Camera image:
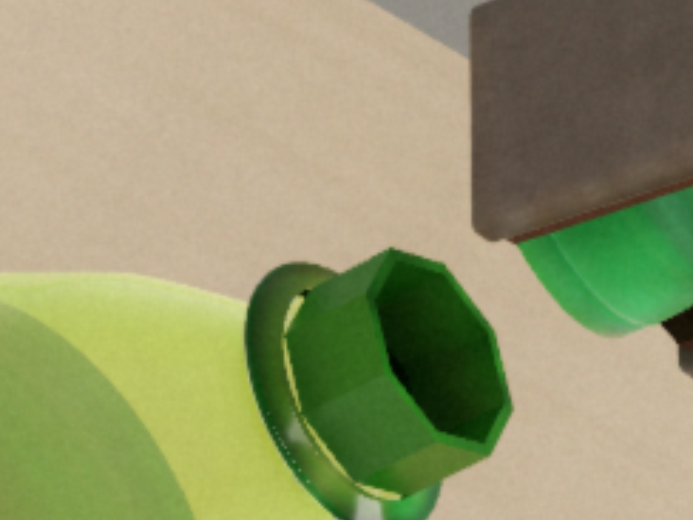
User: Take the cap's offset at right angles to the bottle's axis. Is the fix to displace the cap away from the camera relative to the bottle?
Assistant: No
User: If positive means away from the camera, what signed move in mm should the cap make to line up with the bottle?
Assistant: -5 mm
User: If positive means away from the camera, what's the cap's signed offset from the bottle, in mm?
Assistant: +5 mm
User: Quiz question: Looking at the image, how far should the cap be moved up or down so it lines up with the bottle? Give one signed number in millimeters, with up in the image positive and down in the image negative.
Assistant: -7 mm
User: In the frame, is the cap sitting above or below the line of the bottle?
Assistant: Above
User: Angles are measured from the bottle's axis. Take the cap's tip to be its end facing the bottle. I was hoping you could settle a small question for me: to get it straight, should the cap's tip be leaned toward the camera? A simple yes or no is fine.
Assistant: No
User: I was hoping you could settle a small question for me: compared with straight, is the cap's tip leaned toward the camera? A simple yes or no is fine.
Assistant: Yes
